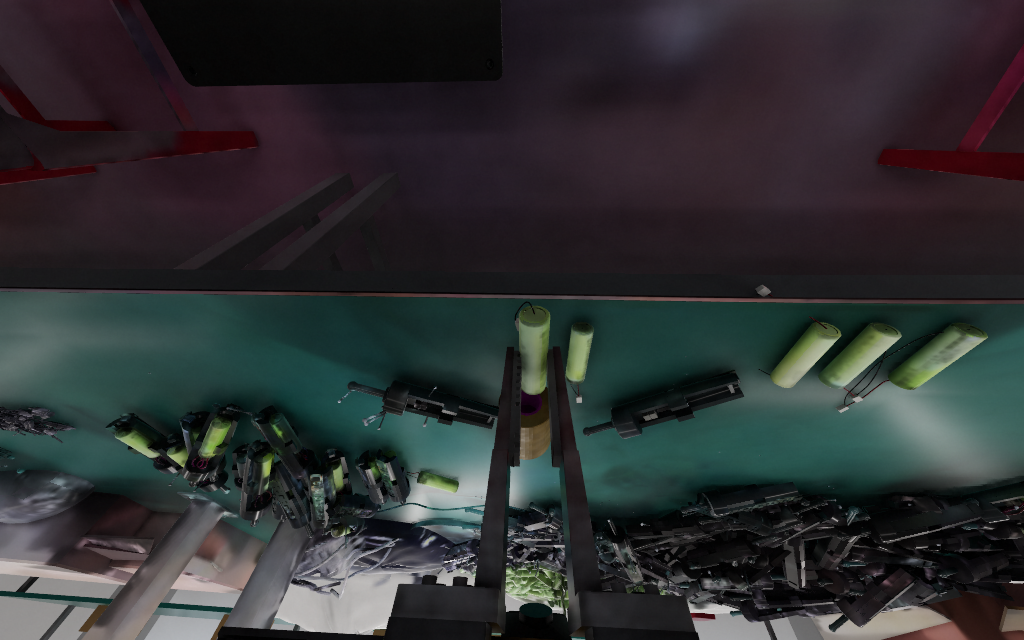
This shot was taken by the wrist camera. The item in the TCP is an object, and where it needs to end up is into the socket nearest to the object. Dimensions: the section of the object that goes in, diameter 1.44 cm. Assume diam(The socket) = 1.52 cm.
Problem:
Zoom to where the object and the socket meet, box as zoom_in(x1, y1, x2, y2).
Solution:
zoom_in(470, 290, 610, 430)
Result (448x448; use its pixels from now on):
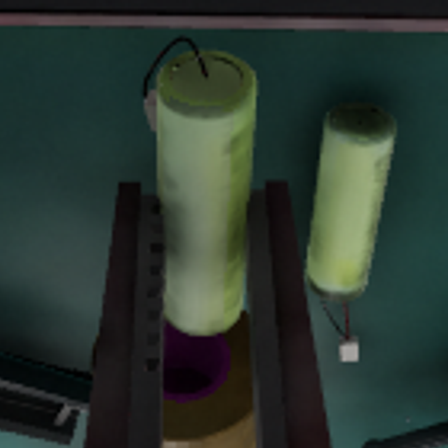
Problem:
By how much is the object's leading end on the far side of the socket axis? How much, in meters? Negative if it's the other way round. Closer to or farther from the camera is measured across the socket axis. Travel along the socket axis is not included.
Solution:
+0.0036
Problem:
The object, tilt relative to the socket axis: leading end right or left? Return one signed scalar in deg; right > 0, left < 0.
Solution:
0
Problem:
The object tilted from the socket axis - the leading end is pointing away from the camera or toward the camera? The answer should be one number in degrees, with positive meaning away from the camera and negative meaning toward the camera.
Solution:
-2
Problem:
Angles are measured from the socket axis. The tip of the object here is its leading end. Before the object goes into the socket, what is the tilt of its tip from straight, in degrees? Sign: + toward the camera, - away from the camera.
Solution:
+2°
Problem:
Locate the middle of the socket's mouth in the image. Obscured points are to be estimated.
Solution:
(181, 357)
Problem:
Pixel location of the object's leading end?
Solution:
(201, 306)
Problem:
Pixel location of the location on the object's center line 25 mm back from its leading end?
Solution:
(203, 207)
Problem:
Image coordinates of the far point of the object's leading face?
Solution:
(201, 274)
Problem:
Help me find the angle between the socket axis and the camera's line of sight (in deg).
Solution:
34
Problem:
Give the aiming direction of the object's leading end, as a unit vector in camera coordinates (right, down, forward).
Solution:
[0.03, 0.77, 0.63]
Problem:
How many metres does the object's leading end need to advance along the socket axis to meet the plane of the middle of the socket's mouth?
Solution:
0.0105 m
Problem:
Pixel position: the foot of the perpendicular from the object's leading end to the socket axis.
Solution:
(181, 322)
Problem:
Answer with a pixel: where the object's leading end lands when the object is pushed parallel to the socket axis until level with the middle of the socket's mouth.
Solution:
(200, 341)
